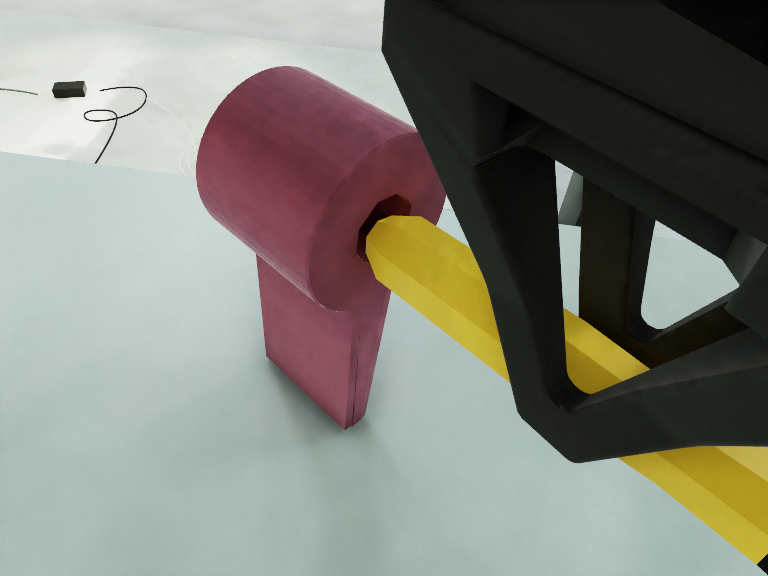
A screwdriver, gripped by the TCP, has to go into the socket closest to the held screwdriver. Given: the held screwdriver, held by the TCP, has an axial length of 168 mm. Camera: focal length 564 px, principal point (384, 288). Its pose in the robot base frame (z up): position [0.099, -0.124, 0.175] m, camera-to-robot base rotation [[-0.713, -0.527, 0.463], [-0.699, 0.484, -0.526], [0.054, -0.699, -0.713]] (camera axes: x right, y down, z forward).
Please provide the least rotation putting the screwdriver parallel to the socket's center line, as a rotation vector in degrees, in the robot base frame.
[0, -5, 5]
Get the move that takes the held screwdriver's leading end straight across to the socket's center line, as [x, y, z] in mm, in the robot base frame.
[0.0, -1.4, 1.2]
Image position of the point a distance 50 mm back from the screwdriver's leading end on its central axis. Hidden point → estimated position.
(545, 351)
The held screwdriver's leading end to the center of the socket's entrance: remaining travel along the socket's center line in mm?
1.0 mm
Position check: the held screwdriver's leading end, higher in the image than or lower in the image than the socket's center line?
Lower
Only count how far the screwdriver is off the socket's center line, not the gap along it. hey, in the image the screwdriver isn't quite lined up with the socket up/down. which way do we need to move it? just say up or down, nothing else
up
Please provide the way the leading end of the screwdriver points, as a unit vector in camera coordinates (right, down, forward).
[-0.65, -0.51, 0.56]
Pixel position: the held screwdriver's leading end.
(383, 237)
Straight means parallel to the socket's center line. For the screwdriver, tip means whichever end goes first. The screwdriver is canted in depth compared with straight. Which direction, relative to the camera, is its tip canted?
Away from the camera
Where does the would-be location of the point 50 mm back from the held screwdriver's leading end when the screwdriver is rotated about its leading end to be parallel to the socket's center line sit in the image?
(553, 353)
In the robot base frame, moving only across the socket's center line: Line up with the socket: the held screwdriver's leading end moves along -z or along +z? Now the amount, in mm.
+z, 1.2 mm
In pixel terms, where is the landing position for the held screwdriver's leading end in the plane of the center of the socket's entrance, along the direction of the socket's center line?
(380, 235)
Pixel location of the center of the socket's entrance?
(384, 228)
